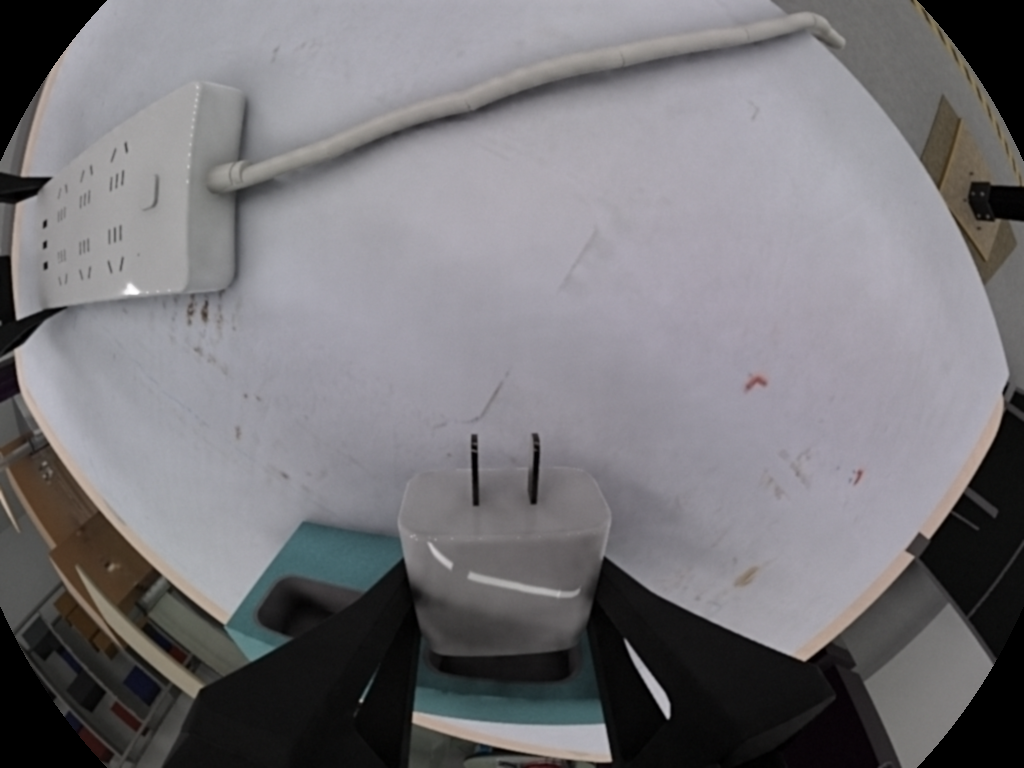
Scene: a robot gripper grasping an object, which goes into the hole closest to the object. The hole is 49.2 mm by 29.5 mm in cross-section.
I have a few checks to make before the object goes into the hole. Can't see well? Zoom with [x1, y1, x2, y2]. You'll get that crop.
[240, 290, 690, 740]
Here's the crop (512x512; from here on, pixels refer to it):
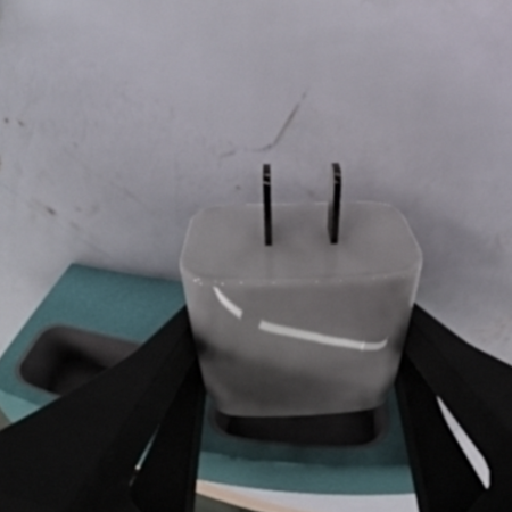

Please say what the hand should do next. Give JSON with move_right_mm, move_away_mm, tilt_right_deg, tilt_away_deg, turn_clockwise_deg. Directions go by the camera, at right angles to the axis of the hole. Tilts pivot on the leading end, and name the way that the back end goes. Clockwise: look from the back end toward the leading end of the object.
{"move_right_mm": 0.2, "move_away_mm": 2.6, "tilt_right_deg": -1, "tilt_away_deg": -1, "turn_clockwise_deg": 9}

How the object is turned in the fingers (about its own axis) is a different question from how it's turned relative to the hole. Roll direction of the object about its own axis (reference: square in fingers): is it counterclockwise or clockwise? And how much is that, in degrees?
counterclockwise, 2°

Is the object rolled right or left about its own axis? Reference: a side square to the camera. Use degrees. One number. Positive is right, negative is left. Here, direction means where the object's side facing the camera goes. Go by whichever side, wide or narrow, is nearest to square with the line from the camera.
+4
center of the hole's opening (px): (300, 402)
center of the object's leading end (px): (298, 377)
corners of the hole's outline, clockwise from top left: (229, 359), (380, 368), (383, 446), (209, 433)
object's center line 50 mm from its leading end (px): (300, 230)
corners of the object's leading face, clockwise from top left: (215, 341), (374, 335), (394, 409), (207, 418)
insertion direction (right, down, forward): [0.00, 0.94, 0.33]
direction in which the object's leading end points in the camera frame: [-0.02, 0.95, 0.32]
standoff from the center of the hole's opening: 18.1 mm
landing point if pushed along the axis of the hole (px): (299, 409)
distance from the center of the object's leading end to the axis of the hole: 2.6 mm
